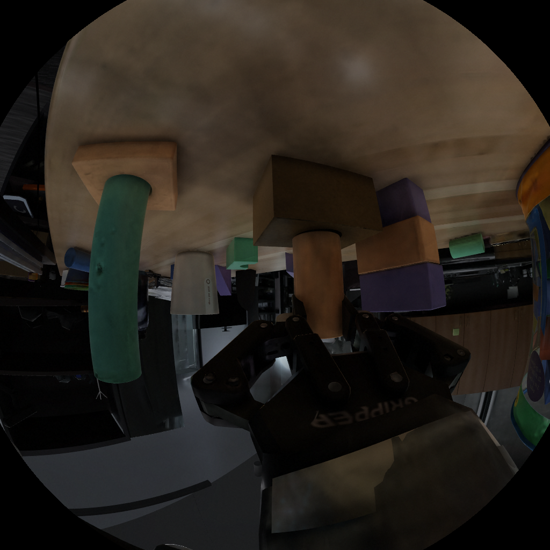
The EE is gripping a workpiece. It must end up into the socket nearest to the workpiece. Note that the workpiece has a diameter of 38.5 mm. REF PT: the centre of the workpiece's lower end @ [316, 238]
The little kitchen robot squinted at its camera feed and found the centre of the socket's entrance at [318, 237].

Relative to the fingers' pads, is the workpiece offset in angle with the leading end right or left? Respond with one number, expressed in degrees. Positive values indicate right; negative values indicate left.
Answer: -1
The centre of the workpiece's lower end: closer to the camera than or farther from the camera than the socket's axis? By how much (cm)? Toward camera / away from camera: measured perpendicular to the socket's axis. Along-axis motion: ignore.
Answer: Can't tell exactly from this view: probably between 1.0 cm closer and 0.2 cm farther. I'd look again from closer, or from another side.
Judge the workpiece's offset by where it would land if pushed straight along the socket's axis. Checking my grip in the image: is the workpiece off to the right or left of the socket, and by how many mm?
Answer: Left, 2 mm
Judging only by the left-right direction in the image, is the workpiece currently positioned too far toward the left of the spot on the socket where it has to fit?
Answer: Yes
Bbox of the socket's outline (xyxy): [294, 228, 341, 243]
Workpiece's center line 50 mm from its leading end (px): [319, 301]
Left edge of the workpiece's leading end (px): [292, 240]
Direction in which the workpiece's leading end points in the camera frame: [-0.02, -0.99, 0.13]
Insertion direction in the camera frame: [-0.04, -0.99, 0.13]
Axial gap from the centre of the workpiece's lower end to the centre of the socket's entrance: 0.2 cm
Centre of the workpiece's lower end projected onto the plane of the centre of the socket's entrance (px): [315, 236]
